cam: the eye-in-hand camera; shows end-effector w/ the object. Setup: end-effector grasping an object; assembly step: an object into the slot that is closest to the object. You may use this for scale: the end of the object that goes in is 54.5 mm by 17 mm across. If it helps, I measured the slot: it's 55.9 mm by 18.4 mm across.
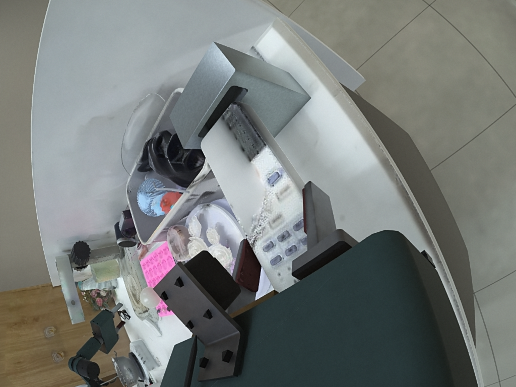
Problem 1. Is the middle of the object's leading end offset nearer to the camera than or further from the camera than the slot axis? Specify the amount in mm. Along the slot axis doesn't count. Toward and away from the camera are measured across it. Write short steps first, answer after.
Leading end at x=222, y=122, slot at x=221, y=113
Gap along the axis ≈ 1.6 mm
Pushed straight in, it lands at x=221, y=121
Its miss has a component of 6.6 px further from the camera
Scale that way ≈ 0.74 px/mm
Offset = 6.6 / 0.74 = 8.9 mm
So: further, 8.9 mm
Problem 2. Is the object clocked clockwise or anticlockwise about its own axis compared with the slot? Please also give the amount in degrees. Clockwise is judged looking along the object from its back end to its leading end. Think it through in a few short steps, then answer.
Across its leading end, its midline runs from x=206, y=142 to x=239, y=101
Matched to the slot, that would run from x=208, y=142 to x=237, y=101
So it's rolled about 5° clockwise
So: clockwise, 5°
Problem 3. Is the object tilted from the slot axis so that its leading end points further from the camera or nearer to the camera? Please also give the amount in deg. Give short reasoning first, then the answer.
If it were straight, the object would be seen about 53° from end-on
It's seen about 53° from end-on
Its back end leans 53 - 53 = 0°
So: 0°
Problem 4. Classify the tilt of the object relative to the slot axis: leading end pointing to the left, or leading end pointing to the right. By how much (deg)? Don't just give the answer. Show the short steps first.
Leading end at x=222, y=122
50 mm back along its center line: x=250, y=169
If it were straight, that would be at x=249, y=170
The difference has a component of 0.4 px to the right
At about 1.36 px/mm, that's 0.4 / 1.36 = 0.3 mm
Its back end leans asin(0.3 / 50) = 0° that way
So: 0°
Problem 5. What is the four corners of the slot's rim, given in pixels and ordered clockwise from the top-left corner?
x=231, y=84, x=249, y=89, x=213, y=138, x=196, y=137
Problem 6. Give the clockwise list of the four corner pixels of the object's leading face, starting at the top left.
x=232, y=99, x=246, y=104, x=213, y=143, x=199, y=141
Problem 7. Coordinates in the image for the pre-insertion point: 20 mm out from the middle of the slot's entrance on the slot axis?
x=232, y=131
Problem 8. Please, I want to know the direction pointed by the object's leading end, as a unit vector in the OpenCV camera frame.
[-0.47, -0.81, 0.33]
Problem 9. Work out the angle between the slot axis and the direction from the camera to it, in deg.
52°
